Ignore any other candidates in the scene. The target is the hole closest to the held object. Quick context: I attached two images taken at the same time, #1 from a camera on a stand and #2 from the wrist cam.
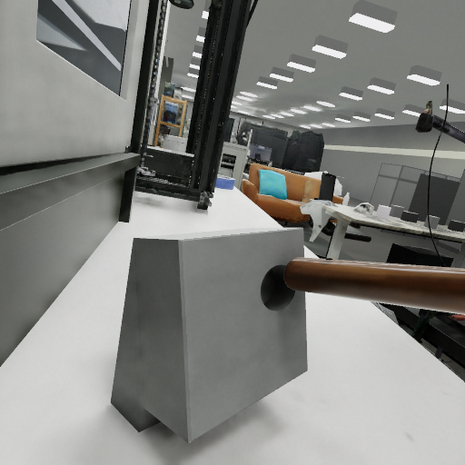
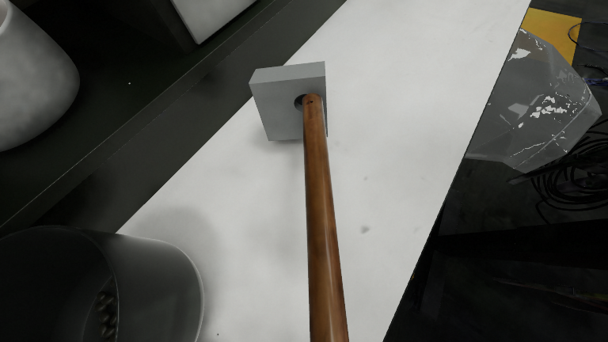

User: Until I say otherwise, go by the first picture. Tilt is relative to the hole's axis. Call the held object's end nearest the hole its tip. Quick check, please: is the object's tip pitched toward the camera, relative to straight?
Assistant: Yes
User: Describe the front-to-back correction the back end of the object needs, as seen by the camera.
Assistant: Leaning toward the camera
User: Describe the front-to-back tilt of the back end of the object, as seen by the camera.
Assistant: Leaning away from the camera
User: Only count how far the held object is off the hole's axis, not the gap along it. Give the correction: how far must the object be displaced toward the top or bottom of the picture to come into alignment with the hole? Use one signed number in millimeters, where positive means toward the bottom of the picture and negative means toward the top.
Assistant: +6.3 mm
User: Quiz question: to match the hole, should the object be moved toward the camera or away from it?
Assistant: Toward it
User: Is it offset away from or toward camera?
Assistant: Away
